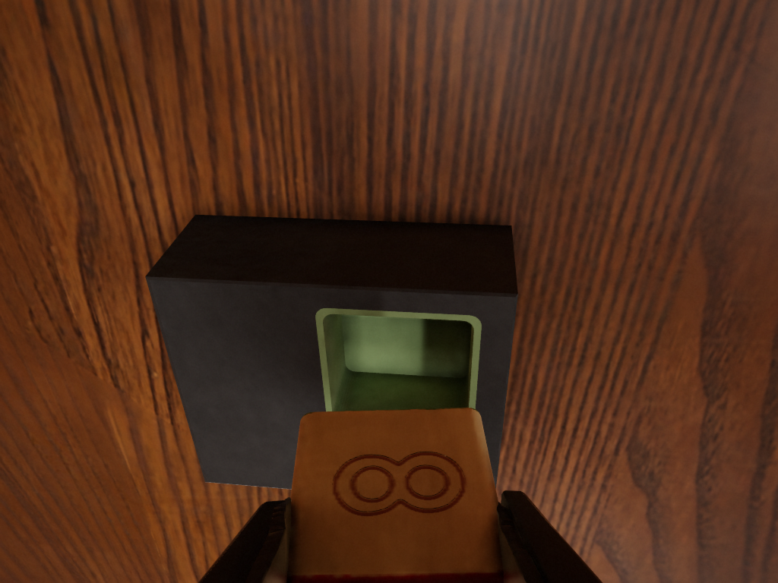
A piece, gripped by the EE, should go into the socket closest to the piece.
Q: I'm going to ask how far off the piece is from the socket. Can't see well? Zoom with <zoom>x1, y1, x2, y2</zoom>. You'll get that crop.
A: <zoom>220, 103, 700, 583</zoom>
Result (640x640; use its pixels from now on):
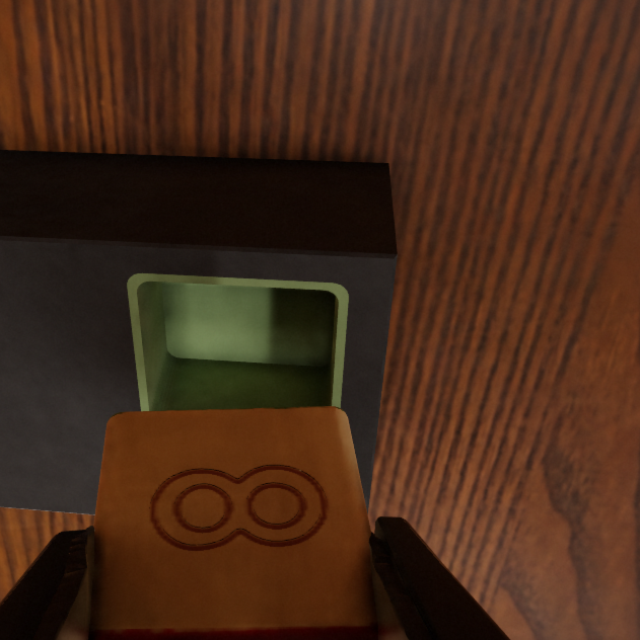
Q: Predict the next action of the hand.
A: Tilt the piece's back end 8 degrees to the left, pivoting on its leading end. Move the piece 1.4 mm to the left and 5.7 mm further from the camera. Then push it straight in.
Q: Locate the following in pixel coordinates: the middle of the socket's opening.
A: (237, 362)
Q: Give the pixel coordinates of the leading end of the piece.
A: (228, 487)
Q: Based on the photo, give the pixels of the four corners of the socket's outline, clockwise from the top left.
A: (135, 280), (339, 291), (329, 436), (150, 423)
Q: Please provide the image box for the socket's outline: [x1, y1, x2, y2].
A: [135, 280, 339, 436]
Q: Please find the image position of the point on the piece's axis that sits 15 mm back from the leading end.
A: (232, 587)
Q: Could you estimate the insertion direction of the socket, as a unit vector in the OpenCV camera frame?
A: [0.12, -0.56, 0.82]
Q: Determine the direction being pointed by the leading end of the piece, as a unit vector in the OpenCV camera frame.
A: [-0.02, -0.55, 0.83]
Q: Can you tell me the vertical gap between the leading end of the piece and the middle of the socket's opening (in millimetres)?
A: 30.9
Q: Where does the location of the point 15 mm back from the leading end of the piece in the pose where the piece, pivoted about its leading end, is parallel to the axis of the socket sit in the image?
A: (214, 587)
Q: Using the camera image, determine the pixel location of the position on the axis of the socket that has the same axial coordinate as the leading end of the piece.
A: (214, 512)
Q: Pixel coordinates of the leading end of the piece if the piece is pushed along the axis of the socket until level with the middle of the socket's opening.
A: (250, 338)
